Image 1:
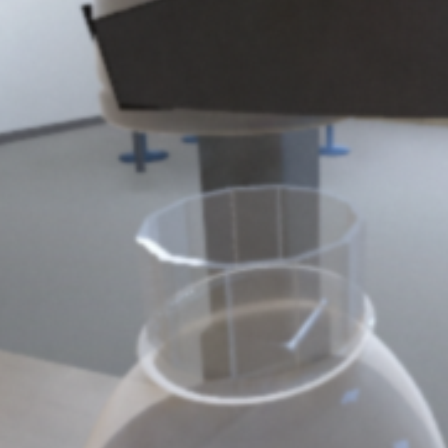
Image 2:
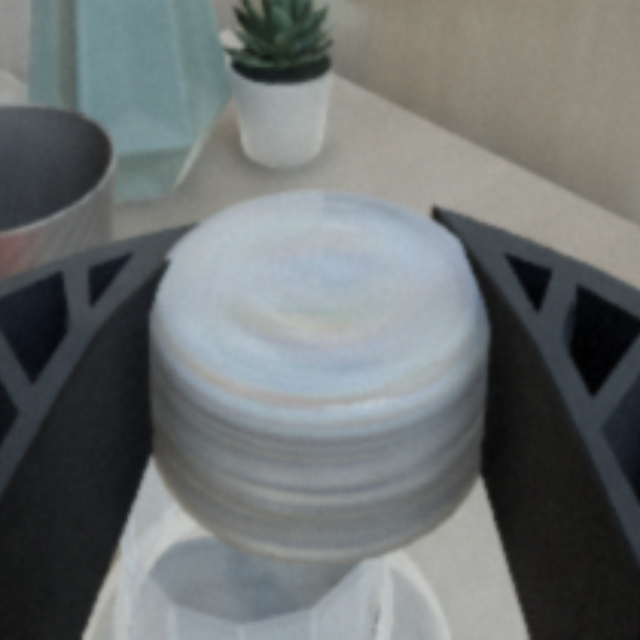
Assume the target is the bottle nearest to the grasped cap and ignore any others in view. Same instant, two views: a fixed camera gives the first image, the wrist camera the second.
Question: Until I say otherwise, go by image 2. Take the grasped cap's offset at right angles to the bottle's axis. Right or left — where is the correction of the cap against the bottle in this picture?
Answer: Left
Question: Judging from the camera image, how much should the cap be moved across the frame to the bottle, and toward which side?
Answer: 8 mm toward the left
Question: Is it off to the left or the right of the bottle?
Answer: right
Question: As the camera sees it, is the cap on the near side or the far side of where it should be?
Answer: the near side
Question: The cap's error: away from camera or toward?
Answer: Toward the camera.
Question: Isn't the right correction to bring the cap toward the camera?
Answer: No
